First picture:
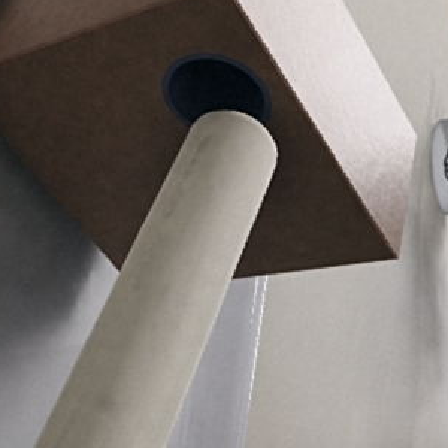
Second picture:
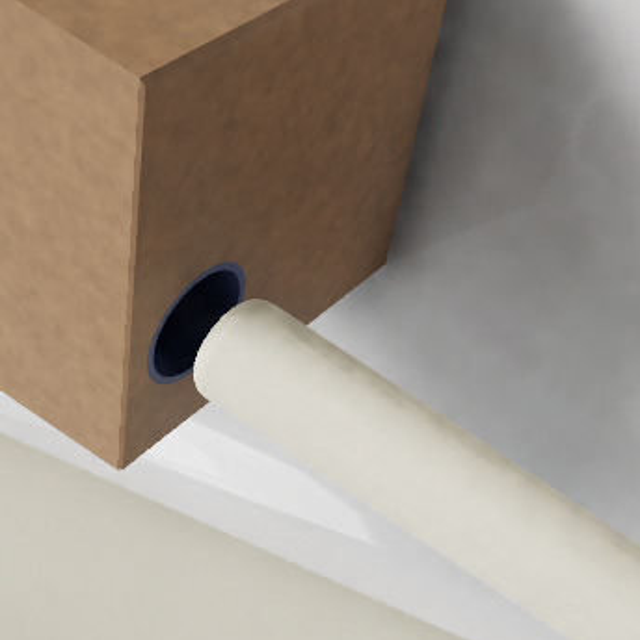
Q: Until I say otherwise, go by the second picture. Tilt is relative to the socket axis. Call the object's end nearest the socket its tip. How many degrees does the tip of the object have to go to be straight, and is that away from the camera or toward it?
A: 5°, away from the camera
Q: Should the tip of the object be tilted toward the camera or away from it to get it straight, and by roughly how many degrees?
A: Away from the camera, 5°
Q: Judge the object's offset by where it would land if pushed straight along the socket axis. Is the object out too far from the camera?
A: No
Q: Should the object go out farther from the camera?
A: Yes
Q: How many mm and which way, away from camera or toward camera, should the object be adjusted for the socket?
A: 5.2 mm away from the camera.
